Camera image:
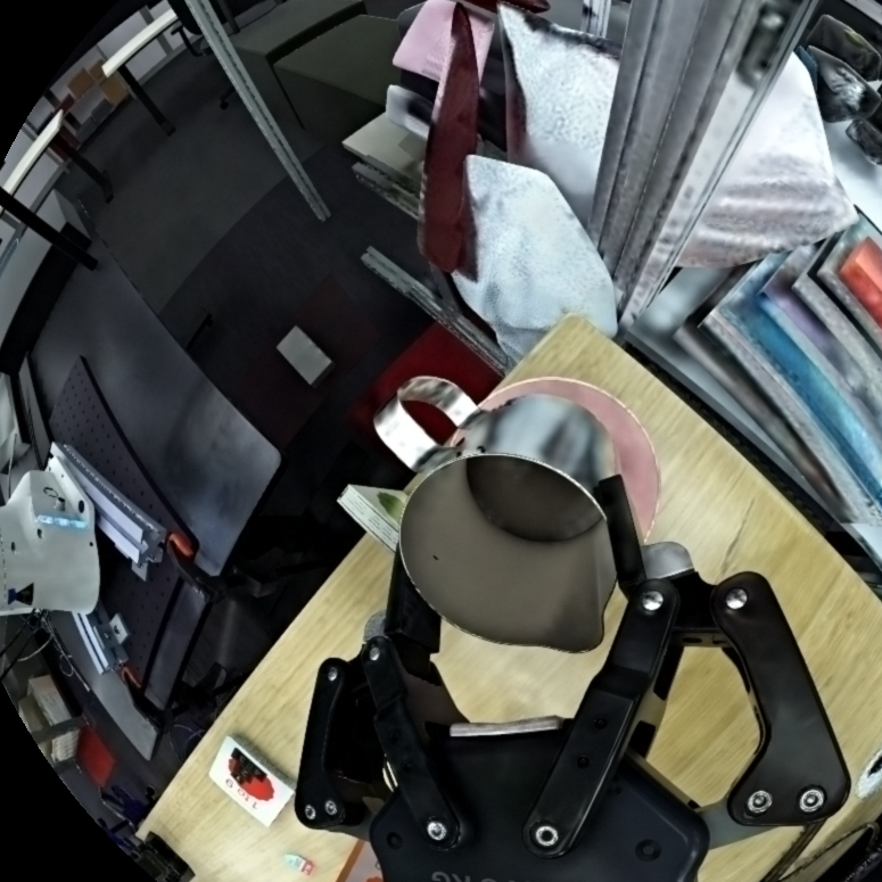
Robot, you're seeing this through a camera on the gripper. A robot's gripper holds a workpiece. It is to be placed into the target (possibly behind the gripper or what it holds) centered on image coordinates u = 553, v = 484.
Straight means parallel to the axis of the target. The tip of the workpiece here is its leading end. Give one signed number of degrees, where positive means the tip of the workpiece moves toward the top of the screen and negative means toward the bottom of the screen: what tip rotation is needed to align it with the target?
-23
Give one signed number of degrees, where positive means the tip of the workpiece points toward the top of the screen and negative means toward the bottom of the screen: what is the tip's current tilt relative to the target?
23
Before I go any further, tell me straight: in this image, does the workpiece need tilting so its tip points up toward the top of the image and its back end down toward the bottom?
No
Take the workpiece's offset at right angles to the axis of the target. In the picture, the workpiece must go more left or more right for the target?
More right
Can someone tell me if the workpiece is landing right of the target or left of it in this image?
It's landing left of it.
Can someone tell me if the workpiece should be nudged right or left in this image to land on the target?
It should be nudged right.
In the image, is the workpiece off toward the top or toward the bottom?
Top
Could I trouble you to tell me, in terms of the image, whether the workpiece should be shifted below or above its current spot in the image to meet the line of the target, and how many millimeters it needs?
Below, 4.0 mm
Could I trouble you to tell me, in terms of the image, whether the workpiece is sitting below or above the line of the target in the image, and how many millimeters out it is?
Above, 4.0 mm
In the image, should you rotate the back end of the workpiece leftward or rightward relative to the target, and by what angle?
Rightward, 9°
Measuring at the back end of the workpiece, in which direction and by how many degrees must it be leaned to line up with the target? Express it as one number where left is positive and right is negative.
-9°
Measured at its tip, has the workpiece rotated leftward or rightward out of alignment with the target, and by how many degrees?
Rightward, 9°
